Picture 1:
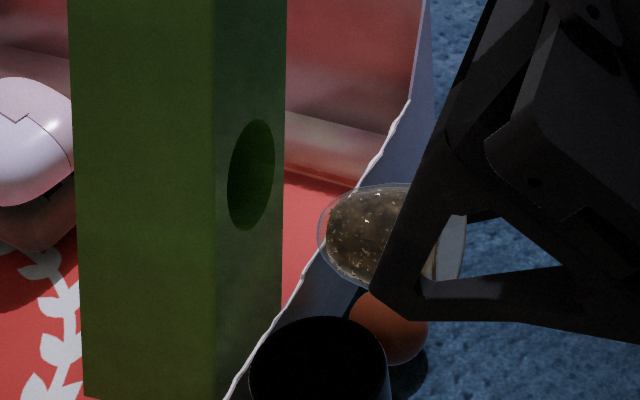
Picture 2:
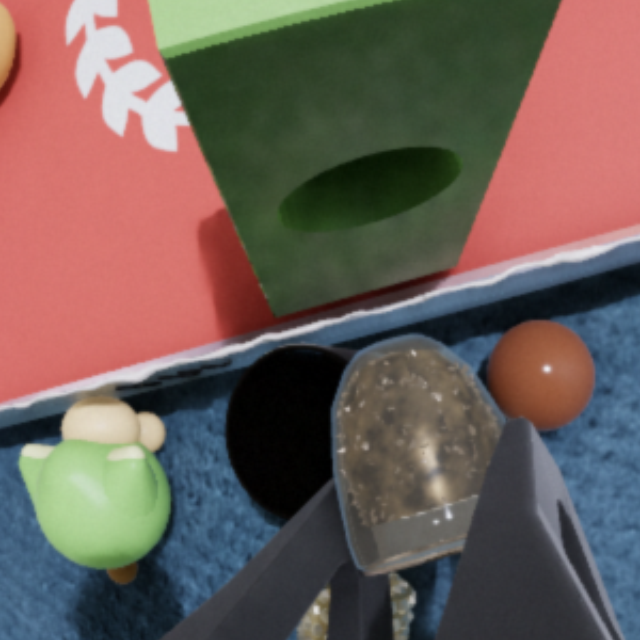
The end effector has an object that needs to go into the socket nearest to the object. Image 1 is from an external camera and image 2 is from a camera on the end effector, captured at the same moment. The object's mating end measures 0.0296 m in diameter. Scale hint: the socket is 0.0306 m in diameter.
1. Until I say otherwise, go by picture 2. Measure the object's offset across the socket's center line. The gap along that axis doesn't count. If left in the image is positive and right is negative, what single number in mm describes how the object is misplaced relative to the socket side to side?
+4.5 mm
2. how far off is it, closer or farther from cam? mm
farther, 10.3 mm
